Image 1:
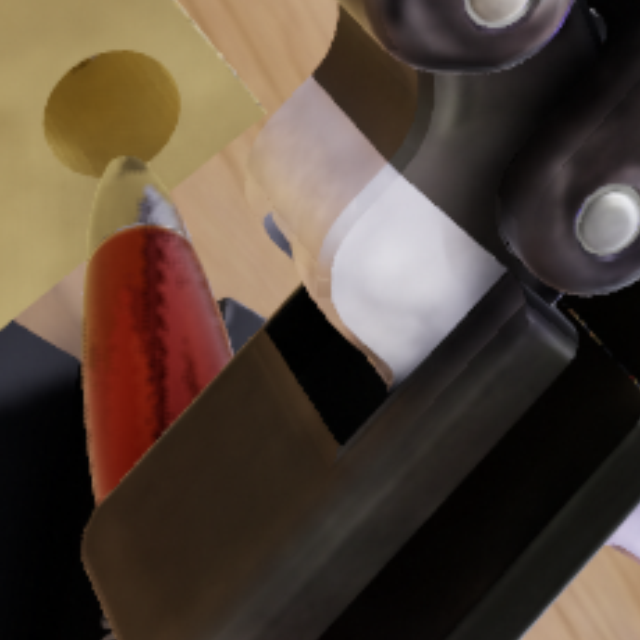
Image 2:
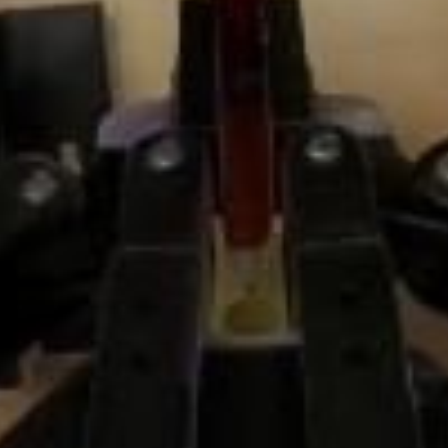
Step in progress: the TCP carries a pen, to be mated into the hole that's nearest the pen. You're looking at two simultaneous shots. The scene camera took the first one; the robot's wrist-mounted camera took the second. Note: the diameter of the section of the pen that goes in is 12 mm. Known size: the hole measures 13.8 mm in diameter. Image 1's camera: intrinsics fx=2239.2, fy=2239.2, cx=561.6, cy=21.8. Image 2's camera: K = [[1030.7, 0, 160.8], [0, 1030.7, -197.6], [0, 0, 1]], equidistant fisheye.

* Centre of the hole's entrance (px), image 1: (112, 114)
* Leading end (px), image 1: (125, 169)
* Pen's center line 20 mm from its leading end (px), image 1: (147, 303)
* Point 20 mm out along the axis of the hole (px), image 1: (173, 204)
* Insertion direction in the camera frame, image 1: [-0.44, -0.38, 0.82]
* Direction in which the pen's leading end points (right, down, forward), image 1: [-0.26, -0.53, 0.81]
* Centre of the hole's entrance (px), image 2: (252, 321)
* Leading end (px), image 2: (249, 291)
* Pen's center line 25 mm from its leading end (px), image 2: (246, 197)
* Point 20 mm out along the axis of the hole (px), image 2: (248, 267)
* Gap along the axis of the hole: 9 mm
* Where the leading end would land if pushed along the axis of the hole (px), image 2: (250, 314)
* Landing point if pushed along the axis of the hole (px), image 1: (100, 131)

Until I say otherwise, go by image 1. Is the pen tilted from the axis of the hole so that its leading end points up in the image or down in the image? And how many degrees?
8° up

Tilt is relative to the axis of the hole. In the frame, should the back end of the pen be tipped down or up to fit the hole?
up

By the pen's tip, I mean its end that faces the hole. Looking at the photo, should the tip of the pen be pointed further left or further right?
It should be pointed further left.

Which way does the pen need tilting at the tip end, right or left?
Left

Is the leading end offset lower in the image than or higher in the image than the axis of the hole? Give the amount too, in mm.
2 mm lower

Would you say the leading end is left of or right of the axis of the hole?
Left
